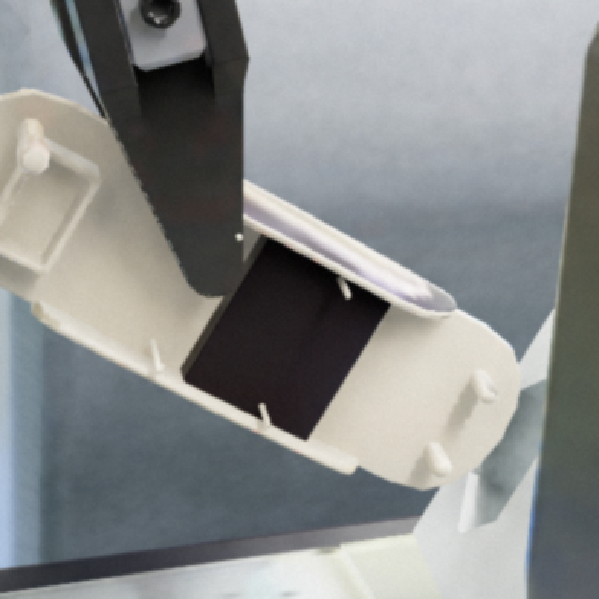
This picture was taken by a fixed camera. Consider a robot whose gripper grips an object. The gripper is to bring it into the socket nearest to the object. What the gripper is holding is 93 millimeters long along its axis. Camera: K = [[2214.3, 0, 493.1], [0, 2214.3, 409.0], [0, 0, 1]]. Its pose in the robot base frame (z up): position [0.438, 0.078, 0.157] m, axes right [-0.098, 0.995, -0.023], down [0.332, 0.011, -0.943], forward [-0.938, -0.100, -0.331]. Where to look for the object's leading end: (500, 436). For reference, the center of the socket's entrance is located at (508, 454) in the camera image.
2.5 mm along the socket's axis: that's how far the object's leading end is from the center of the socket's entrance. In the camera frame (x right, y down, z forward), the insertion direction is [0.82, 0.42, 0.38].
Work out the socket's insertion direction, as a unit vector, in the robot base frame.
[-0.30, 0.78, -0.54]

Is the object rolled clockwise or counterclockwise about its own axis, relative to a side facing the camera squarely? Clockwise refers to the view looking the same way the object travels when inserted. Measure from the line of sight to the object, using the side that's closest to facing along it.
Clockwise

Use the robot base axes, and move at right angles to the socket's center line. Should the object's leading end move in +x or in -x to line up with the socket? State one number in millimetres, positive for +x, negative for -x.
0.6

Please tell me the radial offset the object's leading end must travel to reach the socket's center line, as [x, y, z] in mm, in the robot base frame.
[0.6, -0.9, -1.6]

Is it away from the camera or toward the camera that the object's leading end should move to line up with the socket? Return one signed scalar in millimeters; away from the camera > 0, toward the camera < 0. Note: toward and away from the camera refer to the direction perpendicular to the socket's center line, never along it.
0.1

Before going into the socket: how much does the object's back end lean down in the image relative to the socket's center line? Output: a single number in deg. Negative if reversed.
0

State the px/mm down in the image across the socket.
6.5

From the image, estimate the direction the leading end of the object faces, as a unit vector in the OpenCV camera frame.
[0.82, 0.43, 0.38]

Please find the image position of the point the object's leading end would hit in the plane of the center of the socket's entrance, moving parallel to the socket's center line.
(514, 443)

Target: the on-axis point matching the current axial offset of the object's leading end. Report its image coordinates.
(494, 447)

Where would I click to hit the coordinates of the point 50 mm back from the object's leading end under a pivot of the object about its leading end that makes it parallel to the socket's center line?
(218, 292)
